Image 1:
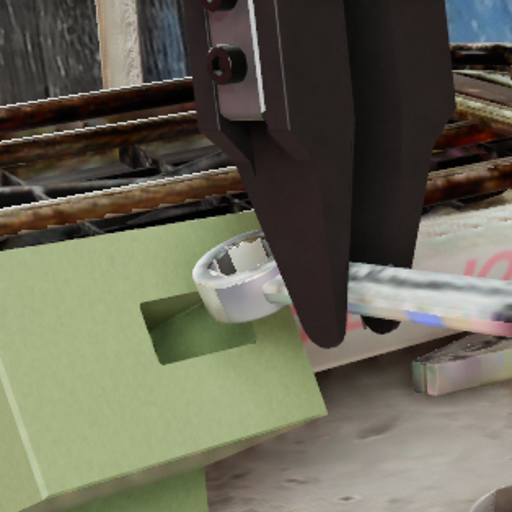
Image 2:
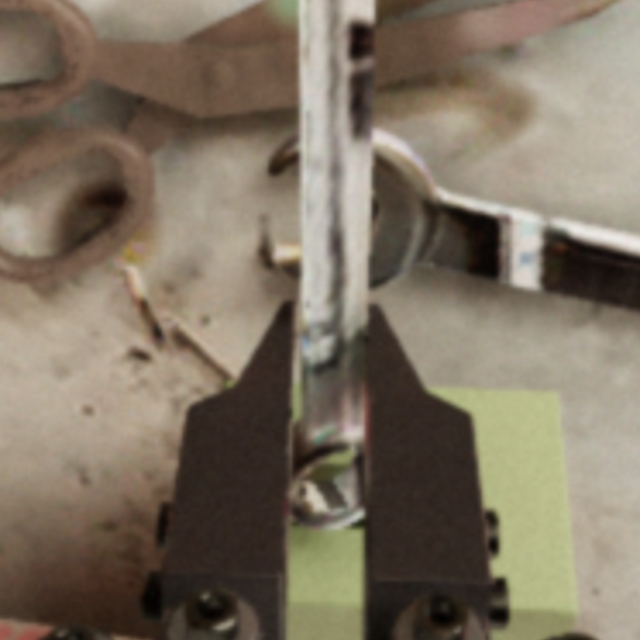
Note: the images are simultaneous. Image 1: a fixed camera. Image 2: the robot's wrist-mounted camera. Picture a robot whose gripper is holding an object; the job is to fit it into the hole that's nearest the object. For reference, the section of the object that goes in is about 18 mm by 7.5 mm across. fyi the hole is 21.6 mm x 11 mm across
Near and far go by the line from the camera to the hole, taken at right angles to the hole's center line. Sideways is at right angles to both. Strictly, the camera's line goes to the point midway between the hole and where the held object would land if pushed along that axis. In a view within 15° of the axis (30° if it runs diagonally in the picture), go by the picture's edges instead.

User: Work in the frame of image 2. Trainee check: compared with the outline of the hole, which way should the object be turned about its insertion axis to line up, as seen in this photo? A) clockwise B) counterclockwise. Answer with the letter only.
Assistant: A
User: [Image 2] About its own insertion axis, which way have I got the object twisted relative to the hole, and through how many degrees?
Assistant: Counterclockwise, through 23 degrees.
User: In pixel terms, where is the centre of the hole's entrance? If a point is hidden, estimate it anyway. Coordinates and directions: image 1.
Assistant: [200, 323]
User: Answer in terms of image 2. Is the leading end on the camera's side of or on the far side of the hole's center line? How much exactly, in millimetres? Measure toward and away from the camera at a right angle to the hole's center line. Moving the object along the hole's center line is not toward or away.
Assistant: Camera's side, 6.7 mm
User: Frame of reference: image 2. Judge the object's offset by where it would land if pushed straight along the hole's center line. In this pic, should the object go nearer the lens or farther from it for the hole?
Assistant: Farther
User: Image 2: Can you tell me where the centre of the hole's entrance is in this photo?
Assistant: [335, 495]
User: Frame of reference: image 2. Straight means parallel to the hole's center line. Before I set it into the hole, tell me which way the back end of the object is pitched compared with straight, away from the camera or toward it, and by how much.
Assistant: Away from the camera by 24°
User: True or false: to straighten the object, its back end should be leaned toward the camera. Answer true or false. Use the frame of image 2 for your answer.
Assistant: true
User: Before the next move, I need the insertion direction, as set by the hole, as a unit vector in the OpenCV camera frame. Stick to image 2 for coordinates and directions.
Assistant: [-0.03, 0.65, 0.76]
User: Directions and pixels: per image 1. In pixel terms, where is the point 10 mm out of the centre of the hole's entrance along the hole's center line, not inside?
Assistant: [233, 305]
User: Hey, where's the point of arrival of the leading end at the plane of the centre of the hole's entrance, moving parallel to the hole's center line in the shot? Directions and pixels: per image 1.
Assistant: [188, 285]
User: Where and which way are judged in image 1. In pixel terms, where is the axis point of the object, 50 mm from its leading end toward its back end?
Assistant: [443, 295]
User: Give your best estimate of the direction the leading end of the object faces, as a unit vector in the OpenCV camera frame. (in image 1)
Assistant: [-0.77, -0.12, 0.63]
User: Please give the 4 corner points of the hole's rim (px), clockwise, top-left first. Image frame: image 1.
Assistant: [137, 303], [237, 282], [258, 342], [160, 366]
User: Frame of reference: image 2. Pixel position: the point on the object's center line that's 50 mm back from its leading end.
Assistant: [329, 233]
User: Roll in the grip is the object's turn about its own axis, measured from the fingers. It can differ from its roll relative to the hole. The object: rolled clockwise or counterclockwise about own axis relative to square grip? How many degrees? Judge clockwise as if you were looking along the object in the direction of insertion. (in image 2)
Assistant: Counterclockwise, 22 degrees
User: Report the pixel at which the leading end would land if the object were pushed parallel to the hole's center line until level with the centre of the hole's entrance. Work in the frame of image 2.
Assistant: [331, 534]
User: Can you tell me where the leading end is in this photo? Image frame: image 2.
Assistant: [331, 513]
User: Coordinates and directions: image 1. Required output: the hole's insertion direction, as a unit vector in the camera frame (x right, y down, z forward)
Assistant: [-0.67, 0.27, 0.69]
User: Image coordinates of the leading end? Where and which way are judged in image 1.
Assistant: [215, 270]
